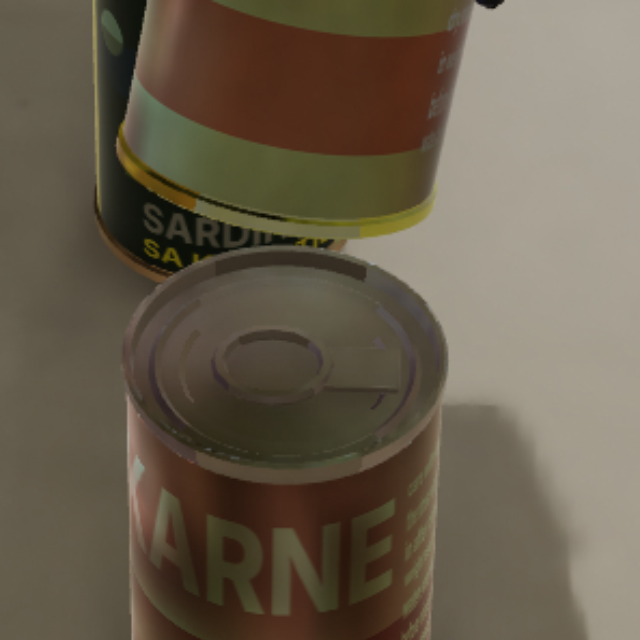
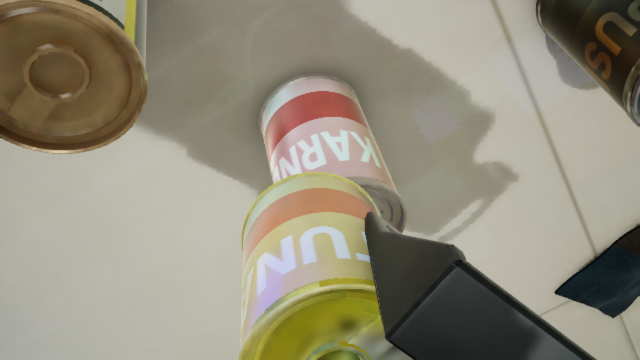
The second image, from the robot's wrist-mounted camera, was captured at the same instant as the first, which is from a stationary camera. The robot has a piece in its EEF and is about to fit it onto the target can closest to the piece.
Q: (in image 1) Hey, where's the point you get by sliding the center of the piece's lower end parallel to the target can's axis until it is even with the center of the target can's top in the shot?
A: [274, 250]
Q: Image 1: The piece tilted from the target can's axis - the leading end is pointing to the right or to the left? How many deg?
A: Left, 9°
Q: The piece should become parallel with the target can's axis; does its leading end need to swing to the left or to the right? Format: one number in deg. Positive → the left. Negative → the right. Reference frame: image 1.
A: -9
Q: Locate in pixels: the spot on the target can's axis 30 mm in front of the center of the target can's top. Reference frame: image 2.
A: [364, 285]
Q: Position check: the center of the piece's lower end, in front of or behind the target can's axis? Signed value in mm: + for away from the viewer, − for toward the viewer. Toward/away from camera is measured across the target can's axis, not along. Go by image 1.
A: 25
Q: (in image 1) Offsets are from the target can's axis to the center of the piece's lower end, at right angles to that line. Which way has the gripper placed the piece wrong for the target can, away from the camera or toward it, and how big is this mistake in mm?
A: Away from the camera, 25 mm.
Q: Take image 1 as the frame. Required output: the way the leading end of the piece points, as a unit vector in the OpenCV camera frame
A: [-0.17, 0.90, 0.40]
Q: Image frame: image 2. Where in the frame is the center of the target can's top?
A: [346, 229]
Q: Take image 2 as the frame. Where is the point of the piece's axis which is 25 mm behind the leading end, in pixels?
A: [319, 271]
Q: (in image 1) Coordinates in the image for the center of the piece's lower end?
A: [275, 173]
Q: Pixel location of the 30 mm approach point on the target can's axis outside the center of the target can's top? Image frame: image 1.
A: [287, 214]
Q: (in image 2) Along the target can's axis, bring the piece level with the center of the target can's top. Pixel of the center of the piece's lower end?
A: [304, 206]
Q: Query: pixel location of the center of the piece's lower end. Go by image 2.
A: [313, 237]
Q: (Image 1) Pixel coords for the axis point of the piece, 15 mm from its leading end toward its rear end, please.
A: [291, 89]
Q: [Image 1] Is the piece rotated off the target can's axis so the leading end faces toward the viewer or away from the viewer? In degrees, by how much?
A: Toward, 19°
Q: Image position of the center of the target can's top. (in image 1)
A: [285, 352]
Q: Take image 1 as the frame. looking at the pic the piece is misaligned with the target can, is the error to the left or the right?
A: to the left
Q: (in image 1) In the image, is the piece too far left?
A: Yes
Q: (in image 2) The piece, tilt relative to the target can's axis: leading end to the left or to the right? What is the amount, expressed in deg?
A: Right, 1°
